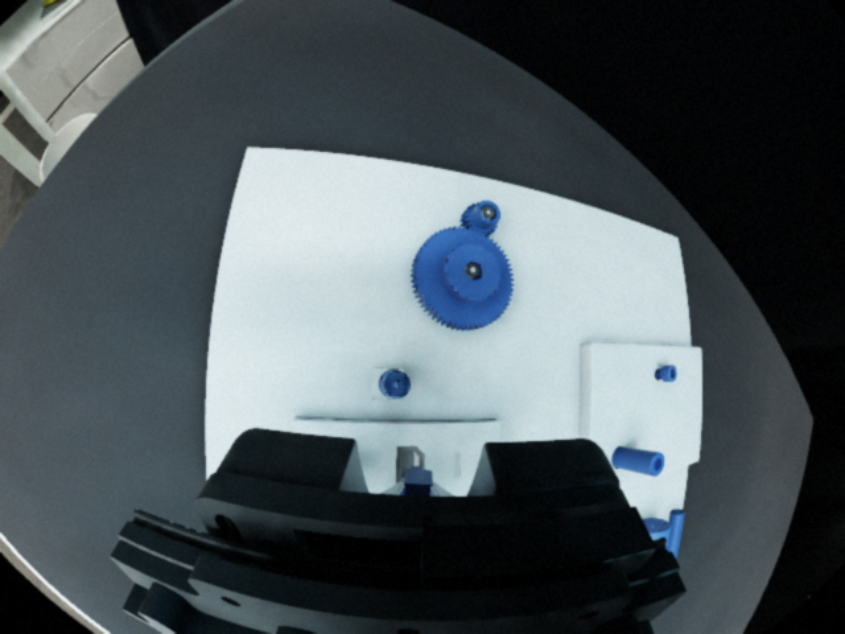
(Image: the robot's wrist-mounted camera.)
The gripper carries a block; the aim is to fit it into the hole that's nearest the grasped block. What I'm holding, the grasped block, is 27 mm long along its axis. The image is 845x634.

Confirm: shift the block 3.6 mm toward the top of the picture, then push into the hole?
No. Tilt the block's tail end 15° to the right and 7° toward the top of the picture, pivoting on its leading end. Then make that move, and slide it straight in.
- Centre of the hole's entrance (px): (410, 467)
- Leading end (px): (418, 481)
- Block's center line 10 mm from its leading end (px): (417, 489)
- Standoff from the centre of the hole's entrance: 14.6 mm
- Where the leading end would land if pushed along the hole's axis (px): (411, 473)
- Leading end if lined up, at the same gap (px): (417, 474)
